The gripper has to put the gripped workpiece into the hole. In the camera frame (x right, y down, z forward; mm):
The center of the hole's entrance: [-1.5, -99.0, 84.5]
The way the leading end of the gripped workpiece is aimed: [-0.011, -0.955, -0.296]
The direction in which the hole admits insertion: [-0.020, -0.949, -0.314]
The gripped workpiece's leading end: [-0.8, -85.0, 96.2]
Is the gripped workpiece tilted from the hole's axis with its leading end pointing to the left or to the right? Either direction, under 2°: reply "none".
none
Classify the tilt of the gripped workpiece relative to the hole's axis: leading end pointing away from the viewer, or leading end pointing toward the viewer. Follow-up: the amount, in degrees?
Away, 1°
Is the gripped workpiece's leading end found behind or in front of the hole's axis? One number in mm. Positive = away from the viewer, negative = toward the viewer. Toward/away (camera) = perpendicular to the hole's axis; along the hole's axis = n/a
+6.7
